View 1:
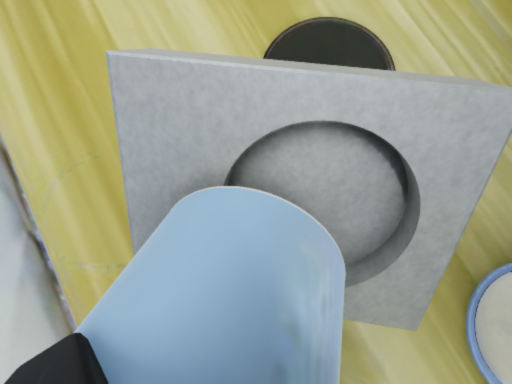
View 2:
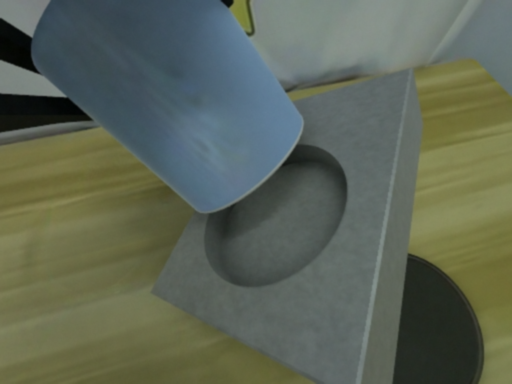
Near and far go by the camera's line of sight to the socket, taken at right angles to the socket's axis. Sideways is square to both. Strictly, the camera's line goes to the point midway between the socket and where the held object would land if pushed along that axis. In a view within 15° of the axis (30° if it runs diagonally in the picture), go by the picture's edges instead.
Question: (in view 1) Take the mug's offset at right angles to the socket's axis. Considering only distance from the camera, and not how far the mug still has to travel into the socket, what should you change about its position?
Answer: Move it closer to the camera

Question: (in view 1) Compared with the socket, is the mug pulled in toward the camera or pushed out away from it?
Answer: Pushed out

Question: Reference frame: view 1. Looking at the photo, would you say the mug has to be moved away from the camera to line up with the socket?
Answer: No

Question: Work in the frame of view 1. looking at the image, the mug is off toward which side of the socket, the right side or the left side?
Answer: the left side

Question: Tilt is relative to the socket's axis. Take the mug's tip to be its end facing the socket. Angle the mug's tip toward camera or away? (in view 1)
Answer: away

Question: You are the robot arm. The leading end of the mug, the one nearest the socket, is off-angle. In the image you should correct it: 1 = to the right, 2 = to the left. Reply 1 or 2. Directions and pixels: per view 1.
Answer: 2

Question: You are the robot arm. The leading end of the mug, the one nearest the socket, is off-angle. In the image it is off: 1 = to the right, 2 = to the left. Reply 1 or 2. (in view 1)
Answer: 1

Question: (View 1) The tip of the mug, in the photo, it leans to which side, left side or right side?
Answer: right
